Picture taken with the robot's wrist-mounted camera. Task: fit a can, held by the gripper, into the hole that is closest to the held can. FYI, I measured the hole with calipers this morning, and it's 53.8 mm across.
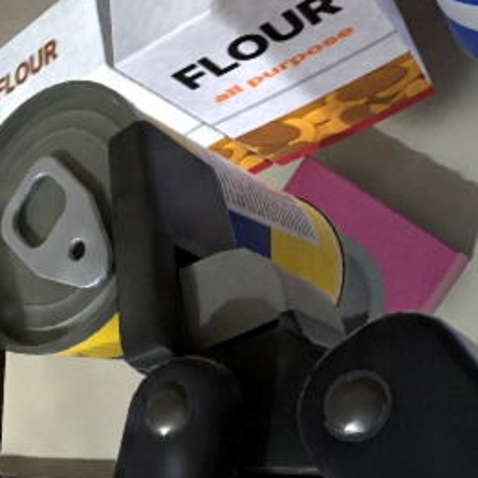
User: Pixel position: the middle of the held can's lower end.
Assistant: (265, 279)
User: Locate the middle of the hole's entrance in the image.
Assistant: (308, 306)
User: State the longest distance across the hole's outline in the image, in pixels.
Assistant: 130 px
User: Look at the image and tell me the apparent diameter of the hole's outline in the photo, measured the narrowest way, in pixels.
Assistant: 114 px
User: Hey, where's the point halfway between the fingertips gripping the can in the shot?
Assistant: (50, 216)
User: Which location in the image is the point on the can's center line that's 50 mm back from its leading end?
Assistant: (169, 254)
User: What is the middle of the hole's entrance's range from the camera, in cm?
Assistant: 24.5 cm
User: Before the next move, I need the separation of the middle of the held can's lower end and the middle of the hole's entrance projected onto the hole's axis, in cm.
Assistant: 6.91 cm
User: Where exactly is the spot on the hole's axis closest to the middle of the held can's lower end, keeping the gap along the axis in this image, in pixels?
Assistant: (222, 293)
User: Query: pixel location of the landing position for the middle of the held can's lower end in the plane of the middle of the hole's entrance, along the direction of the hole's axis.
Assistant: (342, 294)
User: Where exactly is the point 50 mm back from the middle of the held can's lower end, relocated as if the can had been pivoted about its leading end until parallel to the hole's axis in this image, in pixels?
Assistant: (167, 255)
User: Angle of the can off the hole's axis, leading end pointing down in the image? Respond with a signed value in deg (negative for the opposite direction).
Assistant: 0.6
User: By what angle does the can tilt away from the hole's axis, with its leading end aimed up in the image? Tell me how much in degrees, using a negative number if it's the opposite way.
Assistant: -0.6
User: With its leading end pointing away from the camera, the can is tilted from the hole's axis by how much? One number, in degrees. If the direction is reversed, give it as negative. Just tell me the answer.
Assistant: 0.8
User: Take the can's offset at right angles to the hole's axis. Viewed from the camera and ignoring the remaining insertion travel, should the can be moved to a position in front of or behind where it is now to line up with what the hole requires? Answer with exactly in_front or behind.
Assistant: behind
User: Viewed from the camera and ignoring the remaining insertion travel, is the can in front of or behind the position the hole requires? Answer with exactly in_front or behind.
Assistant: in_front
